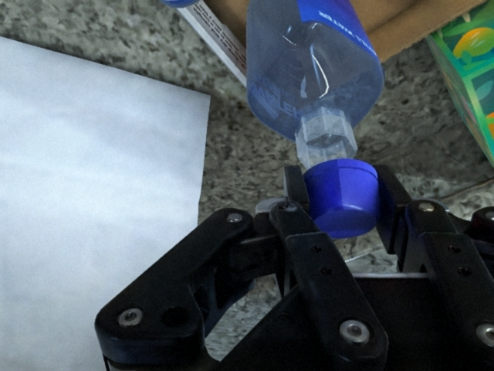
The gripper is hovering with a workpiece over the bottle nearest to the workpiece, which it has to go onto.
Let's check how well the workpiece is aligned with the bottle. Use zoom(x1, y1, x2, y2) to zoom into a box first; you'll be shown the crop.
zoom(260, 110, 430, 280)
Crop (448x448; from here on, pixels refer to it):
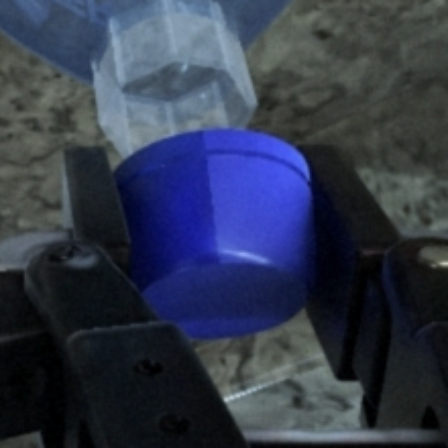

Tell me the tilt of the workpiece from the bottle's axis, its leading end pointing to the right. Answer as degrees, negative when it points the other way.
+4

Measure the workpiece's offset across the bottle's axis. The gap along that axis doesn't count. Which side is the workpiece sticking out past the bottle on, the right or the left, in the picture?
right

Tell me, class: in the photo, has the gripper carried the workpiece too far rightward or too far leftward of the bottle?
It has carried it too far rightward.

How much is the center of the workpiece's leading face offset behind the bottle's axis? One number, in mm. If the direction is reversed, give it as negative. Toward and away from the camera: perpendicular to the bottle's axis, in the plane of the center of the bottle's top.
+2.7

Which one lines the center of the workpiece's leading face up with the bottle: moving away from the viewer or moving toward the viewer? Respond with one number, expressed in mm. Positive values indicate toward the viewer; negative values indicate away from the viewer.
+2.7

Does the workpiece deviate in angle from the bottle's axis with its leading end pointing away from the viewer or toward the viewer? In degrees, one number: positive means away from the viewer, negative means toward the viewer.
-11

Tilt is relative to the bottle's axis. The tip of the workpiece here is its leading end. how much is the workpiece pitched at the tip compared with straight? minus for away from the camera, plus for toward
+11°

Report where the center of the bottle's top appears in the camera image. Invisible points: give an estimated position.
[177, 115]

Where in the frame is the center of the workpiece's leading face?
[204, 182]

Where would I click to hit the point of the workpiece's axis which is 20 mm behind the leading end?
[219, 294]

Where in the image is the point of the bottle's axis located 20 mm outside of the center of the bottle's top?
[194, 201]

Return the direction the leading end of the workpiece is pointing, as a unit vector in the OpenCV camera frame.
[0.02, -0.84, 0.54]

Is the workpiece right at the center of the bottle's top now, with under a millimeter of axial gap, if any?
no

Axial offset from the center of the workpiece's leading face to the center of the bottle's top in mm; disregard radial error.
14.0 mm

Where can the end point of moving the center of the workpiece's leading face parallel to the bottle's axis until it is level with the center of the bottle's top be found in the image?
[192, 124]

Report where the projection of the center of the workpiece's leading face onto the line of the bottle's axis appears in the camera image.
[189, 173]

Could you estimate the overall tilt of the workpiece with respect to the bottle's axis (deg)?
11°
